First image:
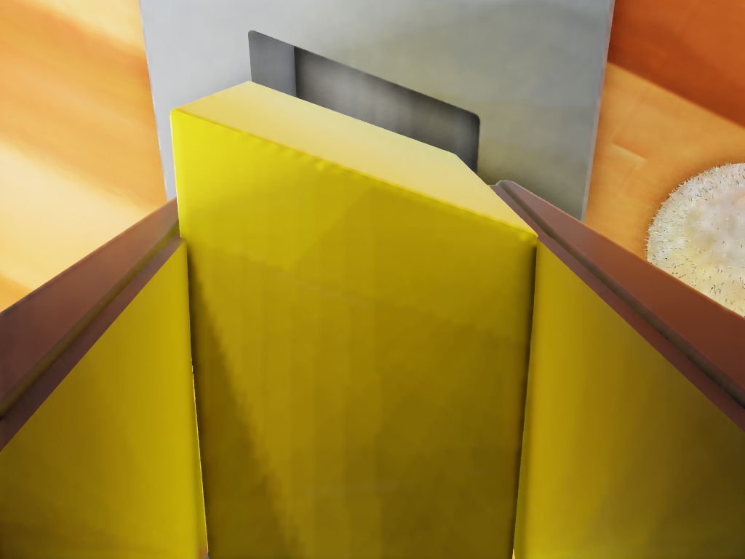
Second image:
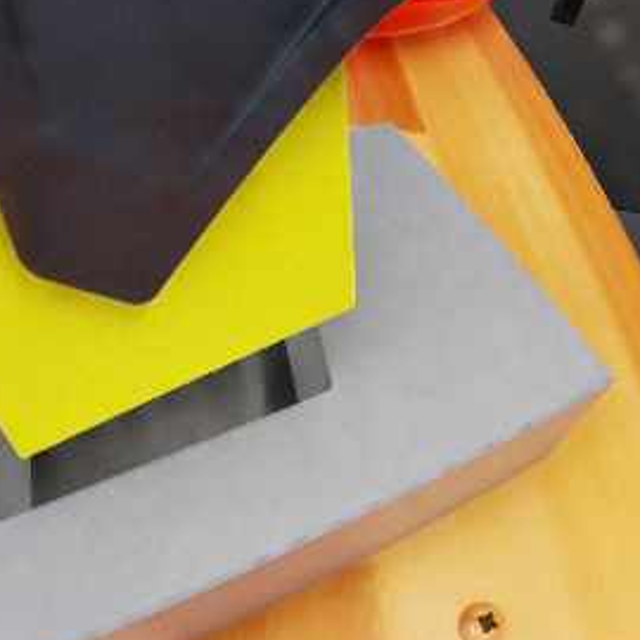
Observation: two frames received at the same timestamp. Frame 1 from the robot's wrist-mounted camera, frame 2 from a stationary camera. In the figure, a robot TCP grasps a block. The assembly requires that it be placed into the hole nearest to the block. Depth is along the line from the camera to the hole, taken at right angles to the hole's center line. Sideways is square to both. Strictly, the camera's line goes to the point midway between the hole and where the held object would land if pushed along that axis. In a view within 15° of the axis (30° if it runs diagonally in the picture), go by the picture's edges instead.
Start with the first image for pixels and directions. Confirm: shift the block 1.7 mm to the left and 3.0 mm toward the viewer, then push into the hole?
No. Tilt the block's back end 9° to the left and 13° away from the viewer, pivoting on its leading end. Then make that move, and push it straight in.
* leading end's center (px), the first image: [354, 264]
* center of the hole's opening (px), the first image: [364, 223]
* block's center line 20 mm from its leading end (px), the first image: [357, 319]
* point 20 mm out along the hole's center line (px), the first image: [327, 284]
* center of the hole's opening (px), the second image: [161, 336]
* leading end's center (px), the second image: [187, 293]
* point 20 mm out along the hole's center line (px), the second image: [157, 216]
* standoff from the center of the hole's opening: 6.5 mm
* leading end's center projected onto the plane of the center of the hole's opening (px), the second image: [186, 327]
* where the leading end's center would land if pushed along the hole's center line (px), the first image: [365, 245]
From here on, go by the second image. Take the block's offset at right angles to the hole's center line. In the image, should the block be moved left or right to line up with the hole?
Left
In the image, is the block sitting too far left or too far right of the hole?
Right
